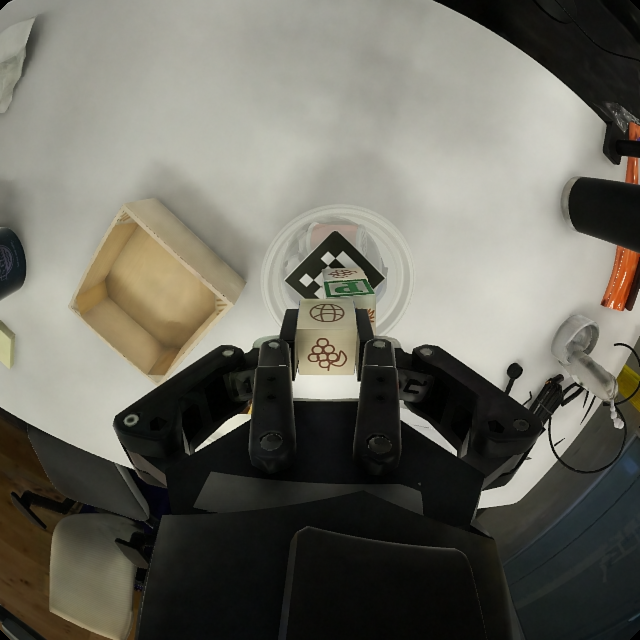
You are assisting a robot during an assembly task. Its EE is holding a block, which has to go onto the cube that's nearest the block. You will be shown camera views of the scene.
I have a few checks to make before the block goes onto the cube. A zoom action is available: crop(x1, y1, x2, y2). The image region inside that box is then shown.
crop(220, 240, 400, 420)
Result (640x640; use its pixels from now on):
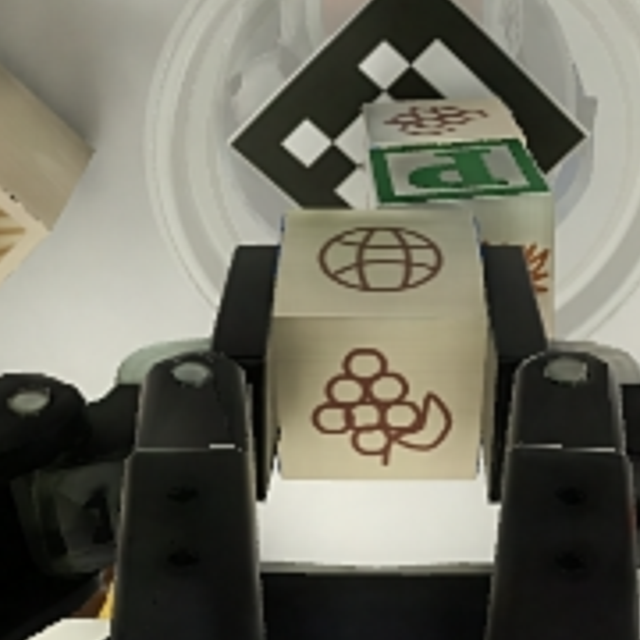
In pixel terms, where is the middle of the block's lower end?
(378, 288)
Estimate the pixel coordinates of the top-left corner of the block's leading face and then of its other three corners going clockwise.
(283, 206), (475, 208), (465, 361), (290, 360)
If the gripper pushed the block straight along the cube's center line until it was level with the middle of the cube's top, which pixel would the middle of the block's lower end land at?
(376, 273)
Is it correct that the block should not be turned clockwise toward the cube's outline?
Yes
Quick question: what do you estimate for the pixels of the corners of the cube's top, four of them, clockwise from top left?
(374, 204), (556, 190), (554, 350), (384, 365)
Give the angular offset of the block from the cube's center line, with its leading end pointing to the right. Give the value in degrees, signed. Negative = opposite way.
+5
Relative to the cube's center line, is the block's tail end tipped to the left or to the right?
Left
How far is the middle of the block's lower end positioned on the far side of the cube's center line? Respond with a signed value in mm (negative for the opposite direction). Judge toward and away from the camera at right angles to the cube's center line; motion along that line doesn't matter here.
-5.3
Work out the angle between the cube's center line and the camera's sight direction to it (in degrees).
26°
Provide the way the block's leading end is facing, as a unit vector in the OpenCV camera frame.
[0.01, -0.55, 0.84]
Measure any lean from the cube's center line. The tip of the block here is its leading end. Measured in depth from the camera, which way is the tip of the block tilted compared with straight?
Toward the camera
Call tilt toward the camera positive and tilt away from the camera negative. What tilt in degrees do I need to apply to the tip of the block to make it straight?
-7°
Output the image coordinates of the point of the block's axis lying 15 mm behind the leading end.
(379, 343)
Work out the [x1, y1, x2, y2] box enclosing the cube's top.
[374, 190, 556, 365]
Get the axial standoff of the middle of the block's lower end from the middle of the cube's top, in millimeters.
5.6 mm
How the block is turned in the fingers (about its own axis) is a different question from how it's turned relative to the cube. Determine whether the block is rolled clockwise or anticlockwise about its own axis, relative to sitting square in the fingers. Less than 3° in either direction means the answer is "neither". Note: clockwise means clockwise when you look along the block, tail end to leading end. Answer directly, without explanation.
neither
